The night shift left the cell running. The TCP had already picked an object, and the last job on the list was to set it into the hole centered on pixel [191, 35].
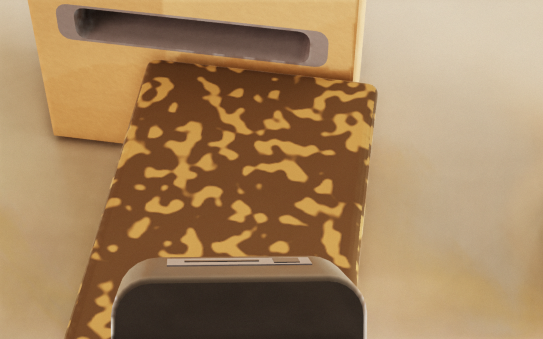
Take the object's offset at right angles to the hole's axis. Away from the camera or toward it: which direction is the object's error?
Away from the camera.

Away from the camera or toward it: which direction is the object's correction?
Toward the camera.

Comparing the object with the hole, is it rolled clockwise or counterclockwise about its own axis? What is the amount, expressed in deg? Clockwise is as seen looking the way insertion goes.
Clockwise, 0.8 degrees

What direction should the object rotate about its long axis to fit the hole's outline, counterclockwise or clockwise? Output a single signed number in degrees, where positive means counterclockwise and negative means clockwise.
0.8

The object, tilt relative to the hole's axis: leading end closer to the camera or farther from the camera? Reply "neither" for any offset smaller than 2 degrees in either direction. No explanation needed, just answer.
neither

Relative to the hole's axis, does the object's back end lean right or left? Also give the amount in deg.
Right, 0.6 degrees
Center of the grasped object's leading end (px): (262, 79)
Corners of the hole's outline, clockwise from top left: (72, 6), (310, 32), (309, 63), (77, 38)
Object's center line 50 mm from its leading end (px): (238, 193)
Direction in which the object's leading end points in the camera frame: [0.14, -0.75, 0.64]
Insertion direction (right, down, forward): [0.15, -0.74, 0.65]
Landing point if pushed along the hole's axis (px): (265, 70)
